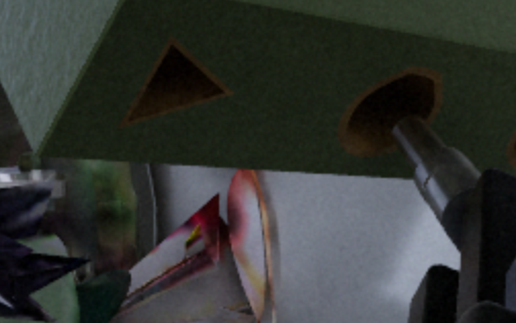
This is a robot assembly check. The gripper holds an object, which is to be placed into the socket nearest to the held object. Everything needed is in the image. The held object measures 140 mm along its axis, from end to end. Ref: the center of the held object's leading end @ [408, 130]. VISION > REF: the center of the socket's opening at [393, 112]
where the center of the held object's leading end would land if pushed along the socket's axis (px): [399, 117]

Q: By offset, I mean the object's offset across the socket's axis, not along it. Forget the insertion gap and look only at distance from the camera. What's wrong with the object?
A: Too far from the camera.

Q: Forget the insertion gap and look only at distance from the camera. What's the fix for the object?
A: Move it toward the camera.
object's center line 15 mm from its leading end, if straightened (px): [455, 196]

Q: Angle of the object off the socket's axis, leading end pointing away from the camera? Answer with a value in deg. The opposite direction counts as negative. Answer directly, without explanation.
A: 12

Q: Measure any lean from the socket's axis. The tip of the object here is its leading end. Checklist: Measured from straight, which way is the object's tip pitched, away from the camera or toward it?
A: The tip is pitched 12° away from the camera.
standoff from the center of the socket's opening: 2.9 mm
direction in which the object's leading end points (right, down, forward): [-0.51, -0.54, 0.67]
